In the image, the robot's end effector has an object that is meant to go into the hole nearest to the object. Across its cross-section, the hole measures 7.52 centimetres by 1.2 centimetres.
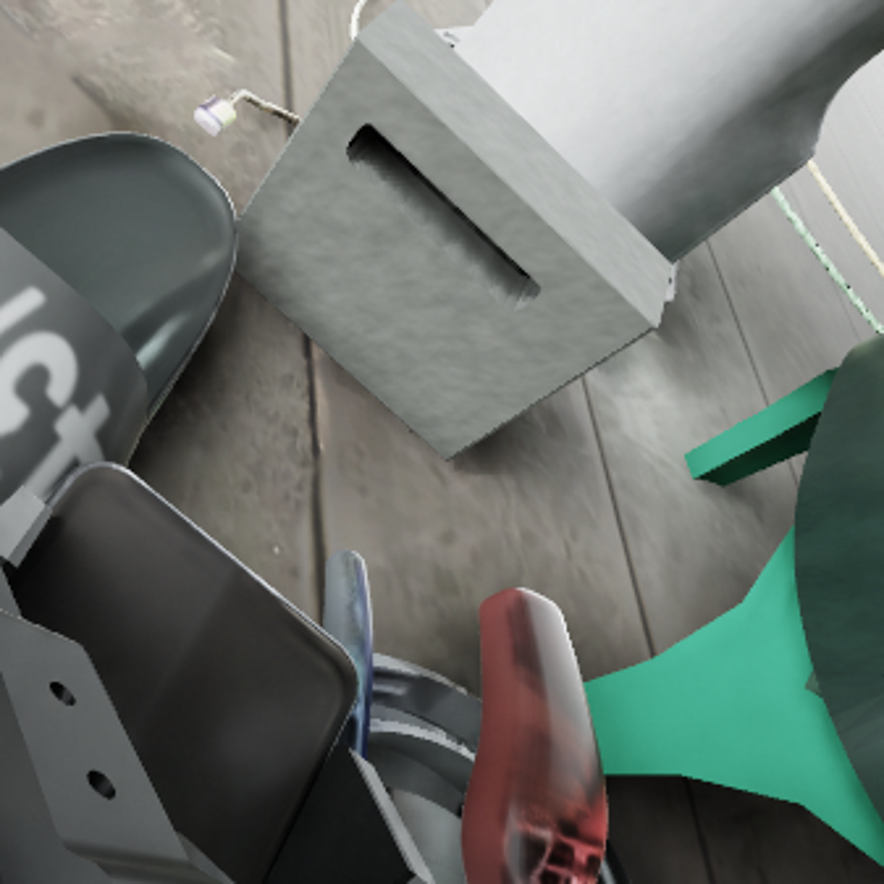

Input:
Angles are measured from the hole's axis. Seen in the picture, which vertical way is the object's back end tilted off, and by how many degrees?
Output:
Down, 10°

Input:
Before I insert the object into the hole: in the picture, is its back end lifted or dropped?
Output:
Dropped

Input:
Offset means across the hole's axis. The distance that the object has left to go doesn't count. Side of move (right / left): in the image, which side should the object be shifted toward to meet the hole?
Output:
Left

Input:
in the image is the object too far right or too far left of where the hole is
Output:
too far right

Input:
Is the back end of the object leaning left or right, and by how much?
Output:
Left, 2°

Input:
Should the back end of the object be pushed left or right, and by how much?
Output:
Right, 2°

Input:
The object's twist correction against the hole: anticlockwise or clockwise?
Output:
The twist correction is anticlockwise.
